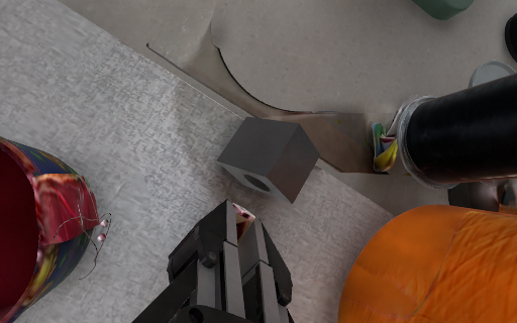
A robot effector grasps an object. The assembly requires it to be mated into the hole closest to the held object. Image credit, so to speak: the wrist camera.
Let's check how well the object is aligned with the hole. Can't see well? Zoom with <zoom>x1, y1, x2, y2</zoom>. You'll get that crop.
<zoom>210, 140, 320, 250</zoom>
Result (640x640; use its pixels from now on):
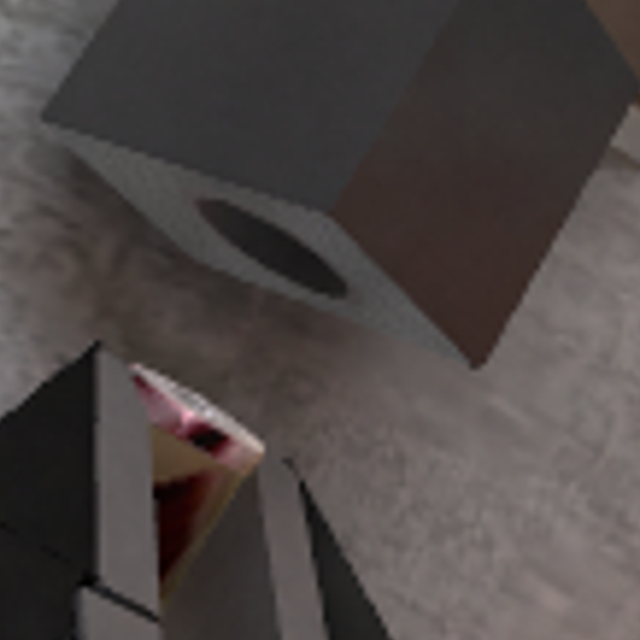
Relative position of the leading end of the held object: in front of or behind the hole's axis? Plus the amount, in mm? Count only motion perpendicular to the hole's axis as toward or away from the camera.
Hard to tell from this view: probably between 15.0 mm in front and 2.0 mm in front. A closer look or another angle would help.
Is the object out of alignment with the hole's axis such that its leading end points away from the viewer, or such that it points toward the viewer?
toward
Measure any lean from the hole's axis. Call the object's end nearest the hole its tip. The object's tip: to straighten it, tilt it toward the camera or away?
Away, by 11.4°.
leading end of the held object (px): (195, 401)
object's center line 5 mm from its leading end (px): (170, 442)
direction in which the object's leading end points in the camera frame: [0.53, -0.85, 0.08]
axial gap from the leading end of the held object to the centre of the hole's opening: 19.0 mm
